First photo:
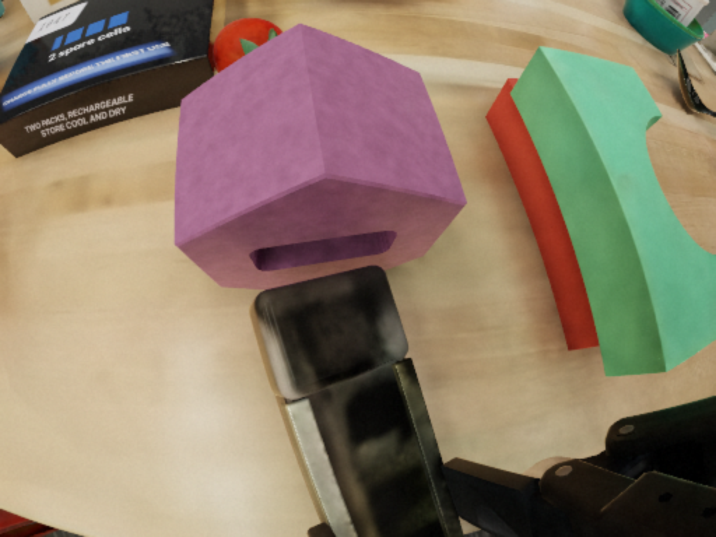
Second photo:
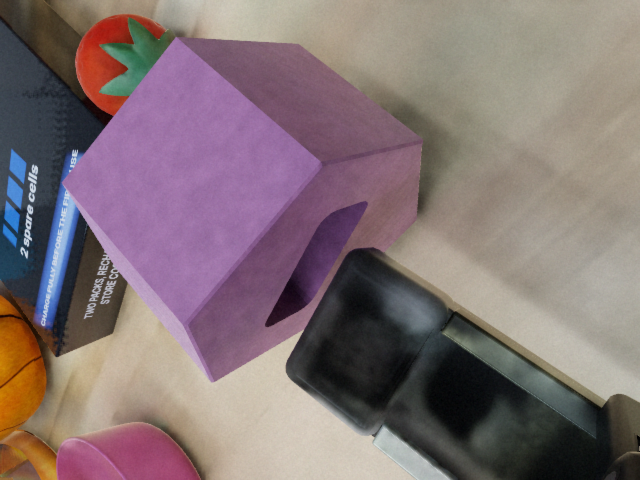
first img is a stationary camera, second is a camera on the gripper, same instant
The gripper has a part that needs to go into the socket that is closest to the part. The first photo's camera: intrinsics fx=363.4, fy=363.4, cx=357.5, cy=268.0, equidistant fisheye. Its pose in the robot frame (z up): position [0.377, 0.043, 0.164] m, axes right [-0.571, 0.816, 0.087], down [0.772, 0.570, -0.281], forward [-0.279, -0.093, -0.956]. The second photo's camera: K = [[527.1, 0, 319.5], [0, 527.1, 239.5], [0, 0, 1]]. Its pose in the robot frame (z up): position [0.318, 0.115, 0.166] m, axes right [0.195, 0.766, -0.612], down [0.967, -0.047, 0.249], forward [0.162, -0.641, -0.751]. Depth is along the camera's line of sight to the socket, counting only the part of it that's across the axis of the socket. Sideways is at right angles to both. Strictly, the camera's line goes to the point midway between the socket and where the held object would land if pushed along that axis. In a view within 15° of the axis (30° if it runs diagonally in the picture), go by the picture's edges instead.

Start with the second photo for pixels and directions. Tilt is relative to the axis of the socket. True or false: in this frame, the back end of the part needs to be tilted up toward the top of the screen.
False
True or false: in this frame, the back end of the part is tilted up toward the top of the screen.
True
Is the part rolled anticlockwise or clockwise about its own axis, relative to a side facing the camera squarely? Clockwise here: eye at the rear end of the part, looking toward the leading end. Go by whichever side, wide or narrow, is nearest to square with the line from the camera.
Anticlockwise
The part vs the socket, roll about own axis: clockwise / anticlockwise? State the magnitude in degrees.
Clockwise, 20°
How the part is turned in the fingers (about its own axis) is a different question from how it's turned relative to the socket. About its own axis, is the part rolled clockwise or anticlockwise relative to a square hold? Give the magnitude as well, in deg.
Clockwise, 7°
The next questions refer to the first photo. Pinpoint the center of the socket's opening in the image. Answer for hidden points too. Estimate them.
(324, 251)
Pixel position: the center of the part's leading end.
(315, 280)
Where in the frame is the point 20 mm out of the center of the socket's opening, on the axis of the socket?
(335, 316)
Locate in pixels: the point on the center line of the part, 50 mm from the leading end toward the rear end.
(367, 445)
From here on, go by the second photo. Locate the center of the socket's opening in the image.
(315, 266)
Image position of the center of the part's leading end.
(324, 304)
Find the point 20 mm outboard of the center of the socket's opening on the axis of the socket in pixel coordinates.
(367, 317)
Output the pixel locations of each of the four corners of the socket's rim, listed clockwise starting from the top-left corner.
(323, 214), (373, 197), (309, 305), (260, 331)
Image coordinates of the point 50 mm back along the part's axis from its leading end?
(491, 425)
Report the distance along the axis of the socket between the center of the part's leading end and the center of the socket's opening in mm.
9 mm
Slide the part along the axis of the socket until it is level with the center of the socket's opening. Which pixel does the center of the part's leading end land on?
(300, 280)
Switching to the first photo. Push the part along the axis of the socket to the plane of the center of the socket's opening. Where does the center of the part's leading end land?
(310, 249)
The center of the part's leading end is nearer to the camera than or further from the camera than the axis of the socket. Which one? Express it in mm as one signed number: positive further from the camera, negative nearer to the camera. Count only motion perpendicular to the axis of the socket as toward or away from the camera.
-4
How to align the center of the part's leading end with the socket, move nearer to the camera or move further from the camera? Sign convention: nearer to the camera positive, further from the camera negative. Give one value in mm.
-4
